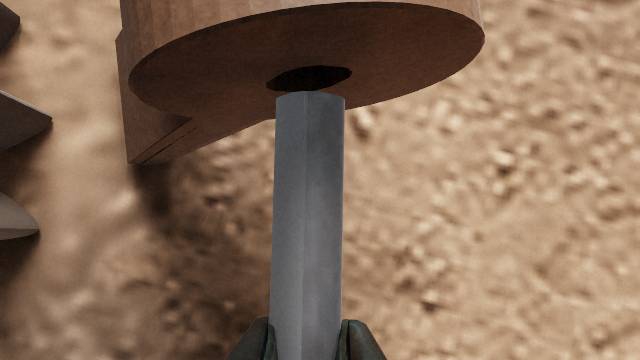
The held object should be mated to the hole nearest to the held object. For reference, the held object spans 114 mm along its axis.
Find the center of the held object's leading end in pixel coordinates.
(310, 100)

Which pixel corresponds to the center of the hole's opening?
(308, 79)

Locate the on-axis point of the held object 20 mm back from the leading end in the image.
(307, 211)

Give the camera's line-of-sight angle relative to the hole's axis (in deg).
74

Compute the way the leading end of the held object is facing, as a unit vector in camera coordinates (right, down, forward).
[0.02, -0.99, 0.11]

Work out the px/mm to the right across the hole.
5.3

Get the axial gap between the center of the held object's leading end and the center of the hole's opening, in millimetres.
4.8

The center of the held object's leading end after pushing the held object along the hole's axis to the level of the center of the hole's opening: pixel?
(306, 74)

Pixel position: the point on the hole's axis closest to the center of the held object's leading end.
(312, 104)

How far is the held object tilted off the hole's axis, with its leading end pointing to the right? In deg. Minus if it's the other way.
9

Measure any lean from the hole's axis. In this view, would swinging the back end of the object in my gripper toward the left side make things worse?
Yes

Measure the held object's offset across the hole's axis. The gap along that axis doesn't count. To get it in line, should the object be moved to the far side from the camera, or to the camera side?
To the far side from the camera, 3.4 mm.

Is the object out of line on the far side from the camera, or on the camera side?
On the camera side, 3.4 mm.
